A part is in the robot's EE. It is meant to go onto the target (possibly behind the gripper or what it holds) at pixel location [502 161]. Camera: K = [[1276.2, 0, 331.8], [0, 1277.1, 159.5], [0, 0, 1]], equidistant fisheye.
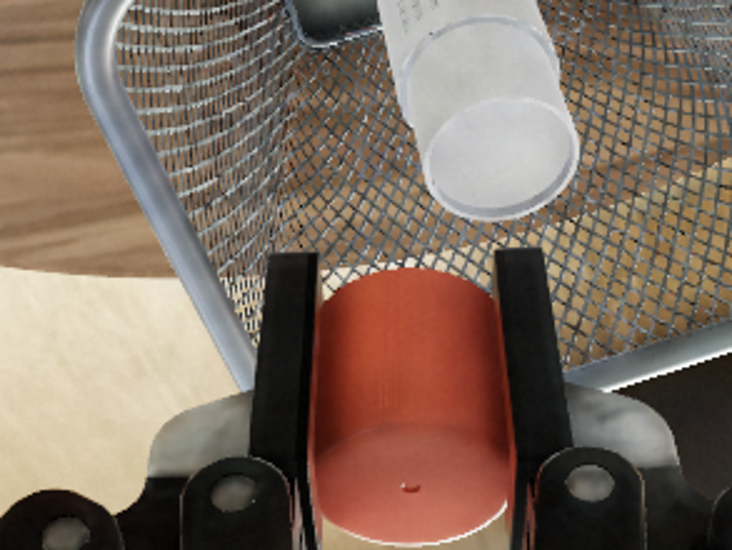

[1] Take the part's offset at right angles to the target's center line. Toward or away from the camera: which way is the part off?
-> Away from the camera

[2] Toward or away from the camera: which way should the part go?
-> Toward the camera

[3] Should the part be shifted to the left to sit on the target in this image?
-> No

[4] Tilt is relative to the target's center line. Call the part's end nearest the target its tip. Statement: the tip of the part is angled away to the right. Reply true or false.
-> true

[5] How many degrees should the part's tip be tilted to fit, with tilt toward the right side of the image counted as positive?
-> -6°

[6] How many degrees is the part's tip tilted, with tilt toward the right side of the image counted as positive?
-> 6°
